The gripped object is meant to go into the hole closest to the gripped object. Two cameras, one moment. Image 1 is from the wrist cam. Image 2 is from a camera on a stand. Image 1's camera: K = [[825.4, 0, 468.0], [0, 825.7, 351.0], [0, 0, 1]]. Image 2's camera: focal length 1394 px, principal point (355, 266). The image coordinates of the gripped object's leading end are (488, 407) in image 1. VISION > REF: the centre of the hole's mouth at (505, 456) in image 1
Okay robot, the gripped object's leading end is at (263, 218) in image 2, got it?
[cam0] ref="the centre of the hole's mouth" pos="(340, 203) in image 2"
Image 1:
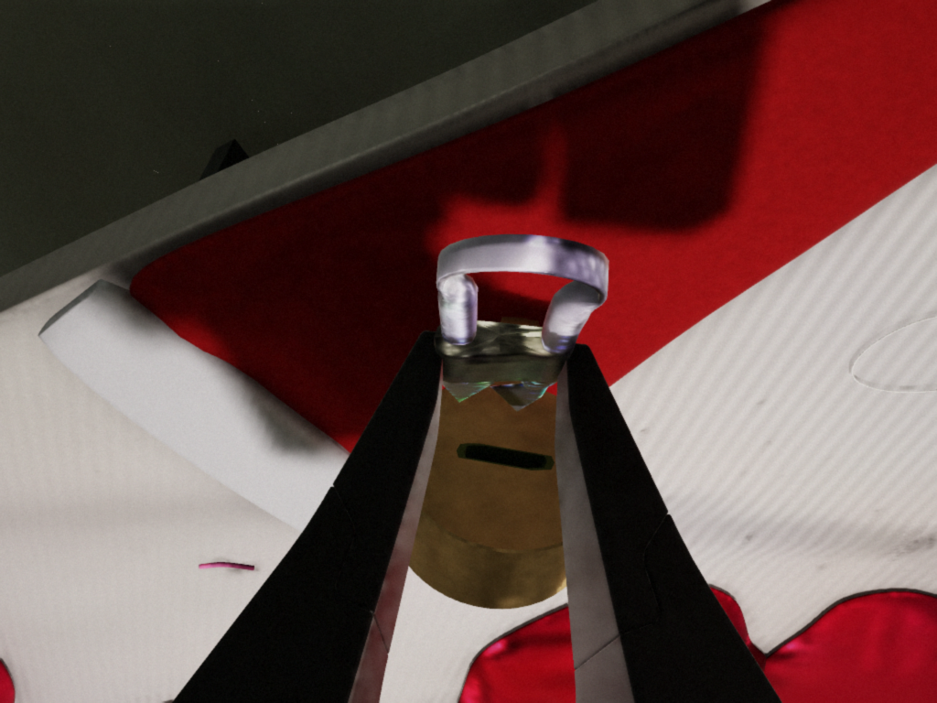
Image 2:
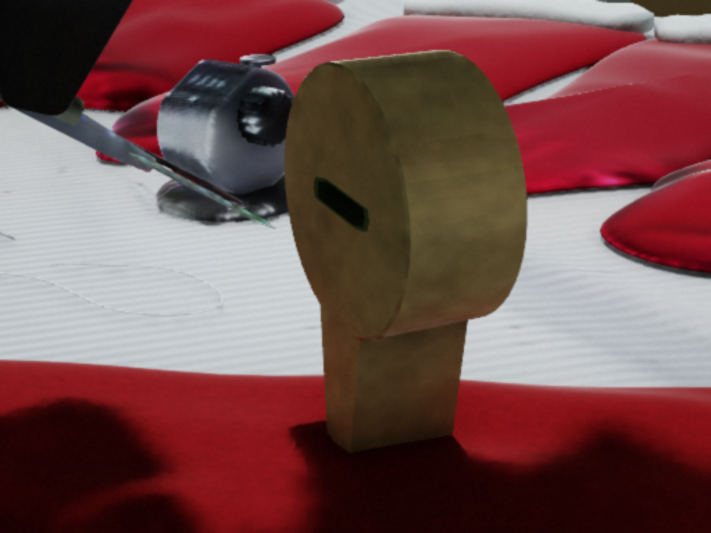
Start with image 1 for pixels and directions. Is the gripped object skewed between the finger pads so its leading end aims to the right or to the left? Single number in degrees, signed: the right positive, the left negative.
0

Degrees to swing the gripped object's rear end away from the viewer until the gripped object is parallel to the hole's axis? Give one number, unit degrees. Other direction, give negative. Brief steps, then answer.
If it were straight, the gripped object would be seen about 43° from end-on
It's seen about 10° from end-on
Its rear end leans 43 - 10 = 33° toward the viewer, so its leading end points away from the viewer
Final answer: 33

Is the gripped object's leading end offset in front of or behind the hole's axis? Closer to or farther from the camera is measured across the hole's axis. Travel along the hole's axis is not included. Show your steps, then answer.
Image 1: leading end at (488, 407), hole at (505, 456)
Image 2: leading end at (263, 218), hole at (340, 203)
Let g be the gap along the axis, d the offset away from image 1's camera, and s the offset to the right in image 1
s ≈ -6.8 mm
In image 1 it looks 10.6 mm out along the axis: 0.65 g + 0.76 d + 0.02 s = 10.6
In image 2 it looks 0.6 mm across the axis (down is positive): 0.89 d - 0.45 s = 0.6
Solving: g = 19.7 mm, d = -2.8 mm
Final answer: in front
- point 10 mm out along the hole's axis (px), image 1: (511, 431)
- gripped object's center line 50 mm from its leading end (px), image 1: (499, 361)
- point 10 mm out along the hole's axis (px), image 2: (295, 210)
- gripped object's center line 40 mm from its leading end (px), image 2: (90, 129)
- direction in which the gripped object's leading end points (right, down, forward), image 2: [0.72, 0.37, 0.58]
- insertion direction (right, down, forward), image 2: [0.89, -0.16, 0.42]
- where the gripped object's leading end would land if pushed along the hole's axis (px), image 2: (356, 203)
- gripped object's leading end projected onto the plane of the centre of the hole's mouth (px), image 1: (477, 459)
